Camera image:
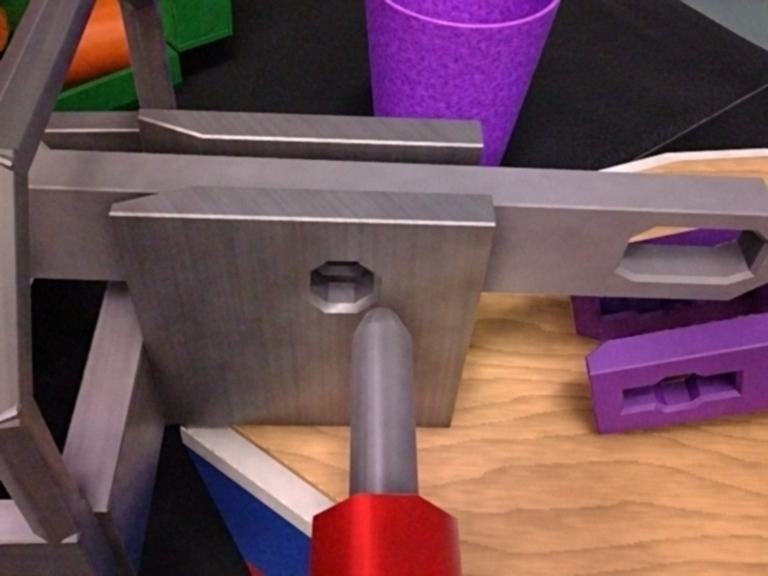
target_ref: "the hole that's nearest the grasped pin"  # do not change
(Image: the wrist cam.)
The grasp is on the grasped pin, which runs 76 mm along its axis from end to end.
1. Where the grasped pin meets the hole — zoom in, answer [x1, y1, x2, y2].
[230, 190, 590, 550]
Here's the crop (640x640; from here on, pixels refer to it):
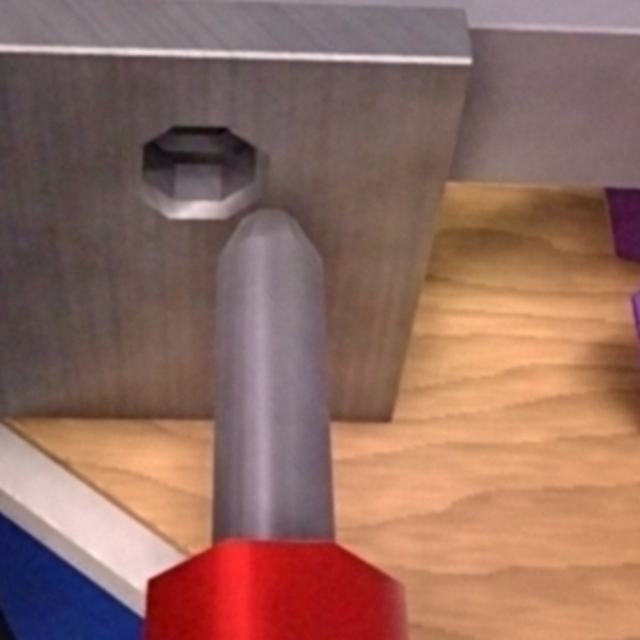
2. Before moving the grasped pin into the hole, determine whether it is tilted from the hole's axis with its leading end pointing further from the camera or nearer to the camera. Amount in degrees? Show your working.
Leading end at (268, 225)
30 mm back along its center line: (272, 559)
If it were straight, that would be at (273, 578)
The difference has a component of 17.6 px nearer to the camera
At about 6.74 px/mm, that's 17.6 / 6.74 = 2.6 mm
Its tail end leans asin(2.6 / 30) = 5° that way, so its leading end points further from the camera
Answer: 5 degrees further
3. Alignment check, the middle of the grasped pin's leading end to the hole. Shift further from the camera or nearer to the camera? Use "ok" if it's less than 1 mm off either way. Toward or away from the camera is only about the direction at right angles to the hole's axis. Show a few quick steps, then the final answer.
Leading end at (268, 225), hole at (199, 173)
Gap along the axis ≈ 3.0 mm
Pushed straight in, it lands at (268, 197)
Its miss has a component of 23.6 px further from the camera
Scale that way ≈ 8.0 px/mm
Offset = 23.6 / 8.0 = 3.0 mm
Answer: Nearer
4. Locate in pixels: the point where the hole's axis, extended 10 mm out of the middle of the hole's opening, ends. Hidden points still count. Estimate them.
(196, 274)
